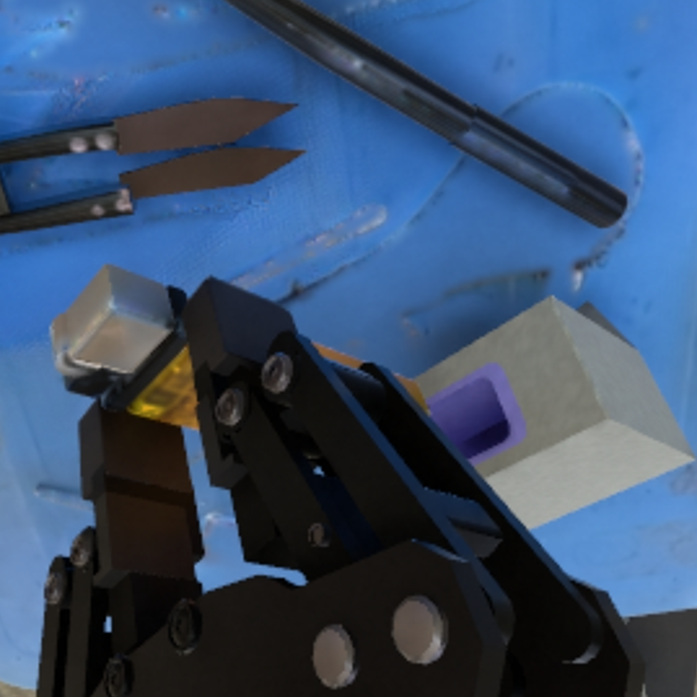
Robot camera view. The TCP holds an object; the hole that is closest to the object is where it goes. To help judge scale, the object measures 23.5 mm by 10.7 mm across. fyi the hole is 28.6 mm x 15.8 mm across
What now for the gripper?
Turn the object 6 deg clockwise, as seen from its back end. Move the object 2.7 mm toward the top of the picture and 9.1 mm toward the viewer. Then guide it straight in.
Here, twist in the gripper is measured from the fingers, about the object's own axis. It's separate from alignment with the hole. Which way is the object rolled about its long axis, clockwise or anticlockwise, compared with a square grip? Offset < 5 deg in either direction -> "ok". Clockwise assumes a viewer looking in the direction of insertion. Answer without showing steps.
ok
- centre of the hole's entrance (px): (446, 432)
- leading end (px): (389, 426)
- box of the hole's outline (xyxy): [387, 372, 514, 490]
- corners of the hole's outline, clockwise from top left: (387, 429), (488, 372), (514, 436), (406, 490)
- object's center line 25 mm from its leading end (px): (313, 403)
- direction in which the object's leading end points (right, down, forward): [0.74, 0.25, 0.63]
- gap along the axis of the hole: 8.5 mm
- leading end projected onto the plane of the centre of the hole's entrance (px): (411, 433)
